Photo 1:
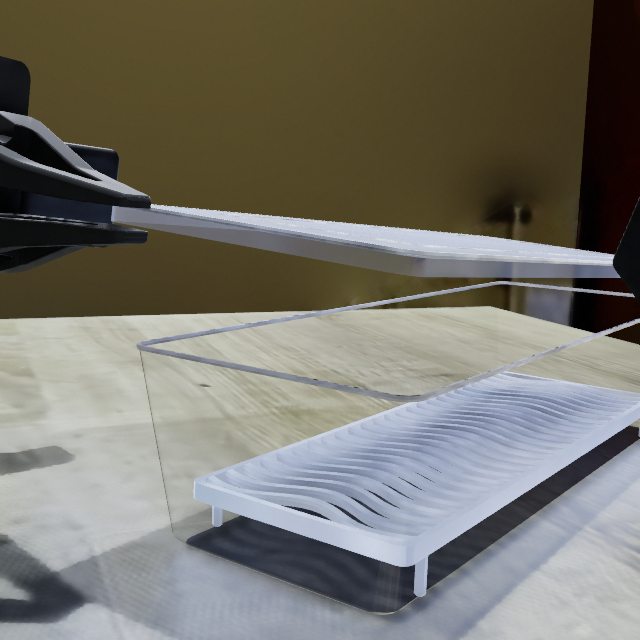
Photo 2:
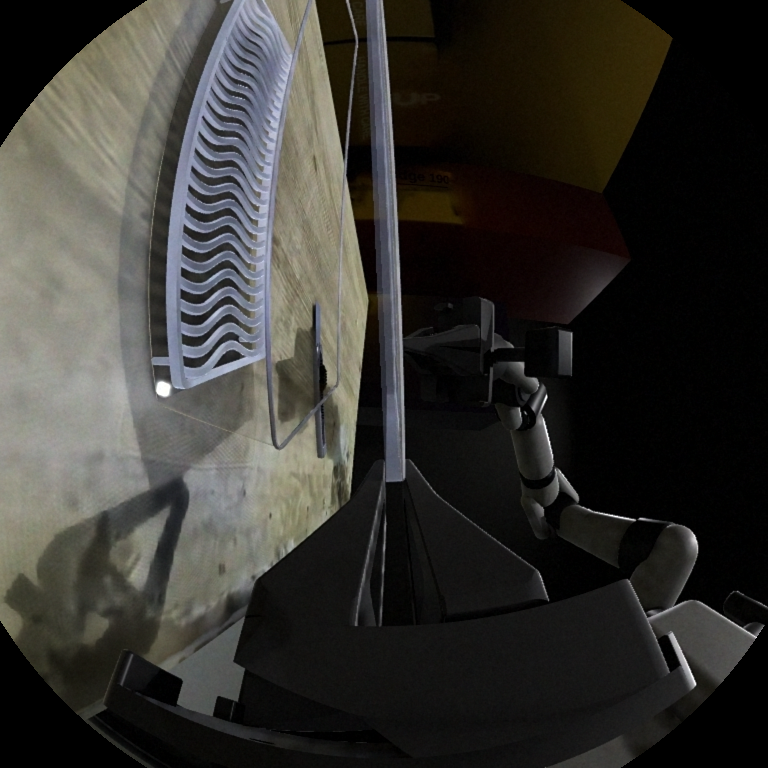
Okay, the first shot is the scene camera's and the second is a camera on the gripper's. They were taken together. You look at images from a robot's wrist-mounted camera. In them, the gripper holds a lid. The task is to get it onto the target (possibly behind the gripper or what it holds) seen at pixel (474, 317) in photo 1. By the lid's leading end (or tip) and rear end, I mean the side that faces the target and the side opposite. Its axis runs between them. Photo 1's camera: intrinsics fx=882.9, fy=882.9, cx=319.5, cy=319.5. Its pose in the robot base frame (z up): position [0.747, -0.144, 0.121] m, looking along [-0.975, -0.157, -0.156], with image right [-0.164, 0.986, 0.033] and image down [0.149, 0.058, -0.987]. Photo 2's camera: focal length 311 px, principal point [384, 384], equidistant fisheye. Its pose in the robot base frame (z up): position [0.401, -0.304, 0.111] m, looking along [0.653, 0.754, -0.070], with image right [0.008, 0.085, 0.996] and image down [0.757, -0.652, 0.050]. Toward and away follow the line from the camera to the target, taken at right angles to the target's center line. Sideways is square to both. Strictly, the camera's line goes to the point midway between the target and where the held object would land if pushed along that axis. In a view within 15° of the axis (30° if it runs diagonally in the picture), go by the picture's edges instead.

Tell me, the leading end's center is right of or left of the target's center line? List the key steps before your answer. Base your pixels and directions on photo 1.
Leading end at [467, 256], target at [474, 317]
Gap along the axis ≈ 24.6 mm
Pushed straight on, it lands at [463, 316]
Its miss has a component of 10.7 px left
Scale that way ≈ 2.49 px/mm
Offset = 10.7 / 2.49 = 4.3 mm
=> left

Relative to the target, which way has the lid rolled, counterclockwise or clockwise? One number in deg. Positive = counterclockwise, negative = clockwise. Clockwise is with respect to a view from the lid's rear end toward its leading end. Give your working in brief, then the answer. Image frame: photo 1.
Across its leading end, its midline runs from [354, 237] to [602, 278]
Matched to the target, that would run from [355, 237] to [601, 278]
So it's rolled about 1° counterclockwise
=> +1

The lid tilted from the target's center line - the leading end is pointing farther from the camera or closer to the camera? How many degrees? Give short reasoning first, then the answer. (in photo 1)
If it were straight, the lid would be seen about 86° from end-on
It's seen about 87° from end-on
Its rear end leans 87 - 86 = 1° farther from the camera, so its leading end points closer to the camera
=> 1° closer

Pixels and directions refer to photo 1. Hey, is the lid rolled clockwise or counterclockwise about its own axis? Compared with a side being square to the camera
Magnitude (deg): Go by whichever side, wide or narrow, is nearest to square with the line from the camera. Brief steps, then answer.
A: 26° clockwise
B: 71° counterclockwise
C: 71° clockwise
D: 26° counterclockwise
Across its leading end, its midline runs from [354, 237] to [602, 278]
Square to the camera, that would run from [333, 237] to [607, 275]
So it's rolled about 26° clockwise
=> A

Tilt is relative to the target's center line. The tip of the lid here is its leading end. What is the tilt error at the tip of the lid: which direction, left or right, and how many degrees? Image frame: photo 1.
Left, 5°

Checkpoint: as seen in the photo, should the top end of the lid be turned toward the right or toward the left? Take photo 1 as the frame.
left
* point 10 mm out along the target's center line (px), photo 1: [476, 292]
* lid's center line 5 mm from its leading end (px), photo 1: [469, 243]
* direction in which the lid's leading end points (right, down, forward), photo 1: [-0.13, 0.98, 0.14]
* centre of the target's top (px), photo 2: [325, 137]
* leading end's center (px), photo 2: [374, 132]
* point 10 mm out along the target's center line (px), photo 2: [345, 135]
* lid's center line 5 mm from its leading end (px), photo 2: [384, 131]
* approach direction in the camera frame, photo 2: [-1.00, -0.05, 0.07]
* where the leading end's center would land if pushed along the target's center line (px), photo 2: [323, 135]
